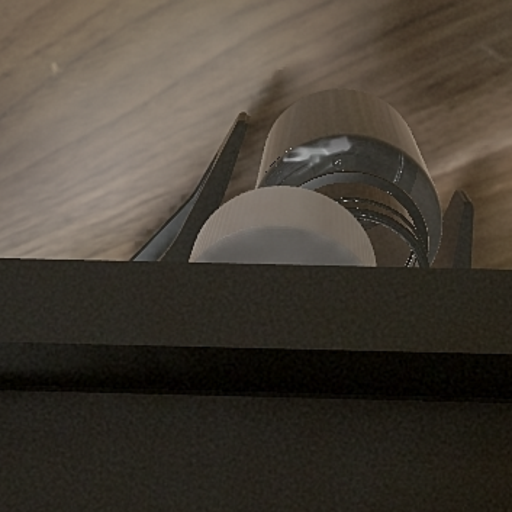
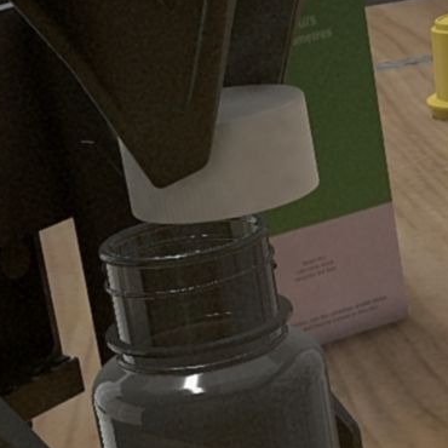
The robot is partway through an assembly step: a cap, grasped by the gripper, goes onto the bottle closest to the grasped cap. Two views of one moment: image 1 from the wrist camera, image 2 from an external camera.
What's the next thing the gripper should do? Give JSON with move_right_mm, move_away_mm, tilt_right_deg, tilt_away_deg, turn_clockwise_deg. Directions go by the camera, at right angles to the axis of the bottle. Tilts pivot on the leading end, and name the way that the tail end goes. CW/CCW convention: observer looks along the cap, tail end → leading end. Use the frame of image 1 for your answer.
{"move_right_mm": 13.7, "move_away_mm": 4.5, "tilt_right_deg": 0, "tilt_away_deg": -1, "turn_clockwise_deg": 0}
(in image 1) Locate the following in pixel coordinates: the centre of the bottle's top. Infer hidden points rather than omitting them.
(350, 284)
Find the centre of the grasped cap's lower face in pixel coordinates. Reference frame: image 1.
(282, 271)
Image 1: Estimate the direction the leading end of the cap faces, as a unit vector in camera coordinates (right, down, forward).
[0.07, -0.34, 0.94]
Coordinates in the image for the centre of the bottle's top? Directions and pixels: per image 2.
(183, 233)
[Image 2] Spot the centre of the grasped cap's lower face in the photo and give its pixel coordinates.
(226, 196)
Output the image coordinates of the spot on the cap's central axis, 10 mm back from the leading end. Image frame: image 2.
(217, 147)
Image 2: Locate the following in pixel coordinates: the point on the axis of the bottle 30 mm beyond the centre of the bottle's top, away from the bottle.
(156, 80)
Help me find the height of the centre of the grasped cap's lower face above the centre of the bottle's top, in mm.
3.2 mm
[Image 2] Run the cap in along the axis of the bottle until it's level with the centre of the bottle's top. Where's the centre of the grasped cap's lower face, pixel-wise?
(228, 212)
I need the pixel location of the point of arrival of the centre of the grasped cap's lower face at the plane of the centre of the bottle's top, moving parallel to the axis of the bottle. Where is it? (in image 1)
(283, 264)
